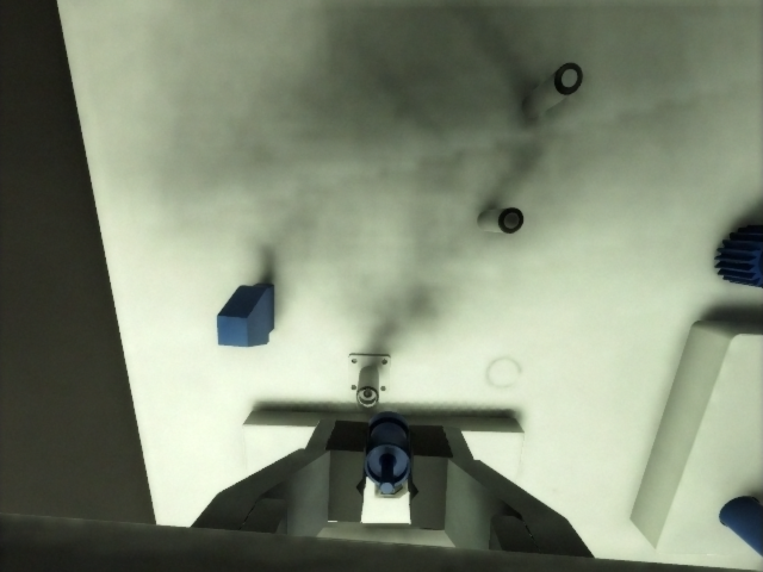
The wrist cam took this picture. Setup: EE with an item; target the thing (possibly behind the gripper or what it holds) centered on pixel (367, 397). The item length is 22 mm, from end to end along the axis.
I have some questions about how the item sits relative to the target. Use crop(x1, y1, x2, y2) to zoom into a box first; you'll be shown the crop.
crop(310, 350, 490, 530)
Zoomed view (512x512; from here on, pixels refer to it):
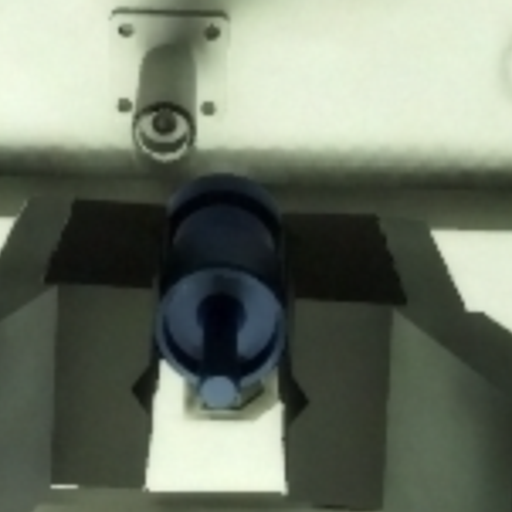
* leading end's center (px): (223, 230)
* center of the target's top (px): (163, 133)
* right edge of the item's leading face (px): (287, 232)
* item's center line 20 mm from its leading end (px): (219, 370)
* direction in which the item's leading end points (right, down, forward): [0.05, -0.11, 0.99]
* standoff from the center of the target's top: 10.7 mm
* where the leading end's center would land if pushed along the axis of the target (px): (221, 168)
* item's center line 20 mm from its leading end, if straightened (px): (231, 392)
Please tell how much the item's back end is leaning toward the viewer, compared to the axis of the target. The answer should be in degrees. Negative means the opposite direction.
+7
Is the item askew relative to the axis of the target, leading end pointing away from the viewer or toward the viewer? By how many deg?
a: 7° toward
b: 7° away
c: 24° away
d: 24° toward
b
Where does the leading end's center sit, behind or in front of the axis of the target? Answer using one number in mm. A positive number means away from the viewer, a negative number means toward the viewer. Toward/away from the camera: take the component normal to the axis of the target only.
+5.1
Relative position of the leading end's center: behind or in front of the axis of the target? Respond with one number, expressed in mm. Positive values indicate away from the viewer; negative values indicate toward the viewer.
+5.1
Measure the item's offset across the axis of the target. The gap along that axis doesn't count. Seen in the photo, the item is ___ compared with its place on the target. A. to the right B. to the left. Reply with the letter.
A
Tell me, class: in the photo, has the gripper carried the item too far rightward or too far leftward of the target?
It has carried it too far rightward.
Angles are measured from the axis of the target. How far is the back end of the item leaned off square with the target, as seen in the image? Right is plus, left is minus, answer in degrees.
-3°
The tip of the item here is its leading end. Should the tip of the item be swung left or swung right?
It should be swung left.
